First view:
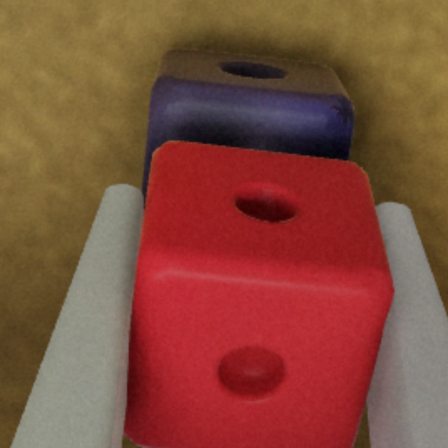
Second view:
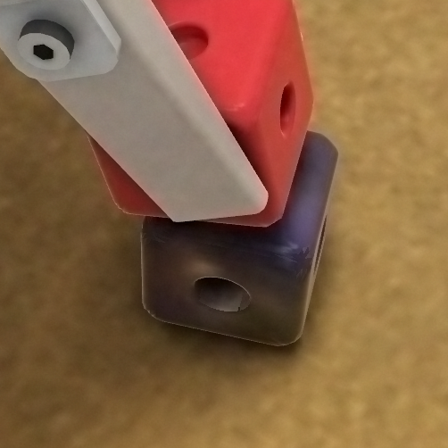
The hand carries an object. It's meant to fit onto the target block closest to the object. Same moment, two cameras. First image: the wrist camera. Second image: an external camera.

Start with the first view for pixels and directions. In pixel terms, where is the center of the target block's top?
(243, 191)
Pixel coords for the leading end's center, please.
(247, 233)
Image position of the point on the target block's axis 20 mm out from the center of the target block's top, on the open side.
(246, 235)
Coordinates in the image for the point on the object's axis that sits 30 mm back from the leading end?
(251, 357)
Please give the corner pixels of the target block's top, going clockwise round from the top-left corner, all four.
(153, 84), (355, 106), (327, 291), (136, 273)
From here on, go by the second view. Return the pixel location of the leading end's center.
(218, 158)
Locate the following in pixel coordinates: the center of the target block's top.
(243, 178)
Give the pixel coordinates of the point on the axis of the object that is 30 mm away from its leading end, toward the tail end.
(187, 53)
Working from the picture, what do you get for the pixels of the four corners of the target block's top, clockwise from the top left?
(182, 100), (339, 132), (307, 262), (141, 227)
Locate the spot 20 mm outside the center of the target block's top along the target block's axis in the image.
(247, 115)
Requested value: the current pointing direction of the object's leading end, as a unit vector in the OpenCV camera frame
[0.13, 0.59, 0.80]
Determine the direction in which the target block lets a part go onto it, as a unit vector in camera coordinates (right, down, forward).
[-0.09, 0.57, 0.82]
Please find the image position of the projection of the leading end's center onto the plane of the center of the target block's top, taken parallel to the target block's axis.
(218, 178)
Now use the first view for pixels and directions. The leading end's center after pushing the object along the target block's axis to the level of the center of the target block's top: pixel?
(246, 219)
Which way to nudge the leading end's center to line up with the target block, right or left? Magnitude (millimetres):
0 mm
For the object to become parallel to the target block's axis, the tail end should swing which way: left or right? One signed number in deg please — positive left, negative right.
-1
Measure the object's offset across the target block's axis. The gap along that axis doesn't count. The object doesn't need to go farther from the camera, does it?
No, it doesn't.
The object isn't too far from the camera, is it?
Yes, it is.
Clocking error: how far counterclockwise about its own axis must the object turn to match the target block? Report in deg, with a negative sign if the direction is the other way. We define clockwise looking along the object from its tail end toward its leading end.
1
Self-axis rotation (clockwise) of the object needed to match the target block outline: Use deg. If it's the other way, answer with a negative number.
-1
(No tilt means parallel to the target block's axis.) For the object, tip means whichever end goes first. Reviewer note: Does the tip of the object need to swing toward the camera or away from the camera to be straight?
The tip needs to swing 12° away from the camera.
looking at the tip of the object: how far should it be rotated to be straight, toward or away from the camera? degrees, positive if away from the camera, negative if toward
+12°
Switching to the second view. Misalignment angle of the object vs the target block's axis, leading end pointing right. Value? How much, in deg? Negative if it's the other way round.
12
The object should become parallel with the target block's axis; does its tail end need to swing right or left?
right
